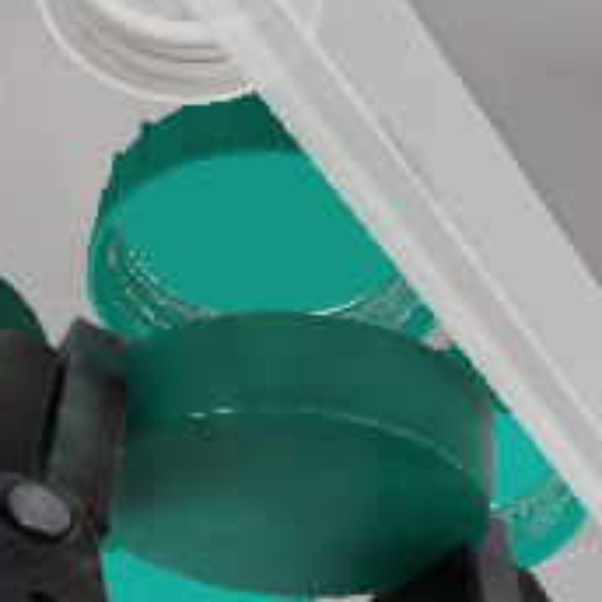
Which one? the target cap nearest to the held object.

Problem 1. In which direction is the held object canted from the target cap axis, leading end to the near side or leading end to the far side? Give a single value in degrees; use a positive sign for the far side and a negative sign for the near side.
-8

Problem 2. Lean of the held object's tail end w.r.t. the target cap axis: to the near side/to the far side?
far side

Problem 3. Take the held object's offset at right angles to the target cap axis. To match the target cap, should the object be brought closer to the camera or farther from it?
Farther

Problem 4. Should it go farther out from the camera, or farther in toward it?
Farther out from the camera, 5.0 mm.

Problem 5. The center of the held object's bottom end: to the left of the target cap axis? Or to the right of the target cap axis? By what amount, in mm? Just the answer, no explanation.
3.0 mm right

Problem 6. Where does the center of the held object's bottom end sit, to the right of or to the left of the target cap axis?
right
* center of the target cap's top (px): (268, 287)
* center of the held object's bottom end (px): (292, 424)
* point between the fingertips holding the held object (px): (254, 485)
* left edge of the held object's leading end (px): (88, 410)
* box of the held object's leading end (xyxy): [91, 310, 495, 517]
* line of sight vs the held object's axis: 60 degrees
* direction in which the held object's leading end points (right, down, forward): [0.09, -0.88, 0.46]
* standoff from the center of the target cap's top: 23.4 mm
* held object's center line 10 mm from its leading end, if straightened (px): (290, 504)
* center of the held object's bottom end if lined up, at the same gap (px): (262, 453)
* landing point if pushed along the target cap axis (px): (296, 257)
